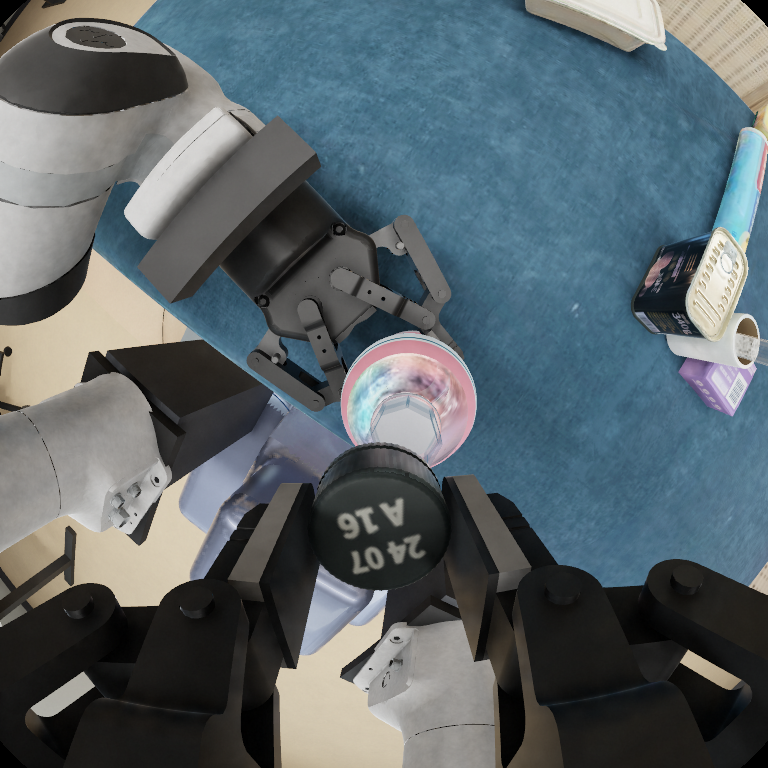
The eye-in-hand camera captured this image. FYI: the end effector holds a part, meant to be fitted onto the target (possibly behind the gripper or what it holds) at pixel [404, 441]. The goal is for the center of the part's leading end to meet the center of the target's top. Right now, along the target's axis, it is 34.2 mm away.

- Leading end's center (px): [379, 500]
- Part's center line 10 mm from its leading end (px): [379, 518]
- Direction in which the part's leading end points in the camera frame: [-0.02, -0.10, 0.99]
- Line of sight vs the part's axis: 25 degrees
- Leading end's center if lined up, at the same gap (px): [398, 484]
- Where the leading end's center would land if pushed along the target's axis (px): [389, 453]
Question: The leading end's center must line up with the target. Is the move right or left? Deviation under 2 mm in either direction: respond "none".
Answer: Right
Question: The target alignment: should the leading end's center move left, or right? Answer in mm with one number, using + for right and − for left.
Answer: 4
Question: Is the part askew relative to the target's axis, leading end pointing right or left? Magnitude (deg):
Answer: 6 degrees left
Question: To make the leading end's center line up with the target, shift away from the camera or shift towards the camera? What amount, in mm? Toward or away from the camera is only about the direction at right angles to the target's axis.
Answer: 5 mm towards
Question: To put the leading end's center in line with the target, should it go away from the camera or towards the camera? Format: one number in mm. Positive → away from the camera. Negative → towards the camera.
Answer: -5
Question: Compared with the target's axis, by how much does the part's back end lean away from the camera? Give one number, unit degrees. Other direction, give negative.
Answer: -4
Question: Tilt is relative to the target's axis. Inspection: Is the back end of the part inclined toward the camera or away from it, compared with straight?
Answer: The back end is inclined 4° toward the camera.
